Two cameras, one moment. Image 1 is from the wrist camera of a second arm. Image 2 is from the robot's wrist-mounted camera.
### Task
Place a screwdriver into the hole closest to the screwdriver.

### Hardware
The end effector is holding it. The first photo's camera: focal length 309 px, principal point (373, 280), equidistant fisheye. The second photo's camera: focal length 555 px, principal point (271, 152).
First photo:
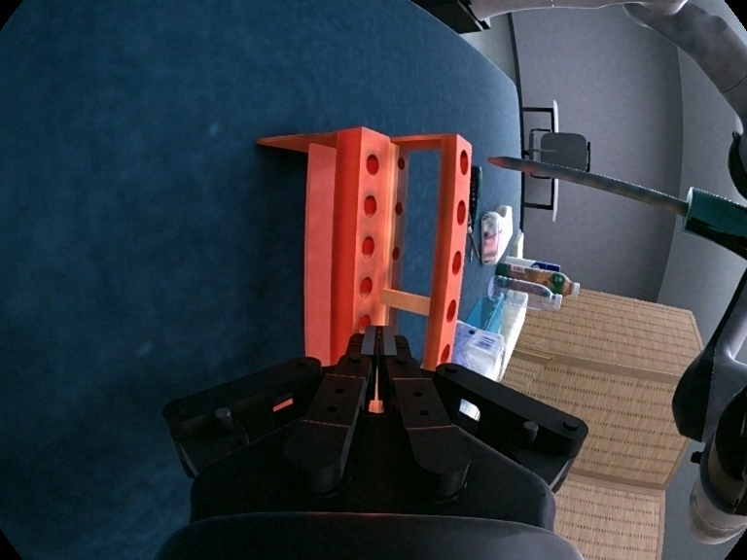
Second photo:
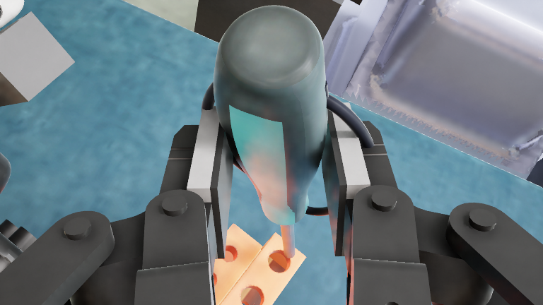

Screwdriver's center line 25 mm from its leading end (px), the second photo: (289, 245)
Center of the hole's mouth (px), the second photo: (279, 261)
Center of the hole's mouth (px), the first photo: (464, 162)
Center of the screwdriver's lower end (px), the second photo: (289, 256)
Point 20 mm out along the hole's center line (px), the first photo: (504, 164)
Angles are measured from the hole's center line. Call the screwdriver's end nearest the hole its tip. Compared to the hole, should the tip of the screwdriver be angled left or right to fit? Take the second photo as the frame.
Left.
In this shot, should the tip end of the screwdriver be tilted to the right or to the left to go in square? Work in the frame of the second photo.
It should be tilted to the left.
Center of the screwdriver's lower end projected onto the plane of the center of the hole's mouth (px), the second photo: (285, 260)
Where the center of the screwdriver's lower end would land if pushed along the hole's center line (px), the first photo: (466, 159)
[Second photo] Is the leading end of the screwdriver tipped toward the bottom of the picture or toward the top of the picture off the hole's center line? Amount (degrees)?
1 degree down
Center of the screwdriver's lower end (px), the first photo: (488, 159)
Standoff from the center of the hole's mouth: 11.4 mm
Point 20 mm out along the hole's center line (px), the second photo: (287, 253)
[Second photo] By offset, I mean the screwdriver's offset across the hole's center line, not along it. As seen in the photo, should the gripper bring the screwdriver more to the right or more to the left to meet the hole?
It should bring it more to the left.
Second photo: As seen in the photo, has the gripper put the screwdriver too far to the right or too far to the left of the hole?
It has put it too far to the right.
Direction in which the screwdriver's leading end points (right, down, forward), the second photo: [0.05, 0.39, 0.92]
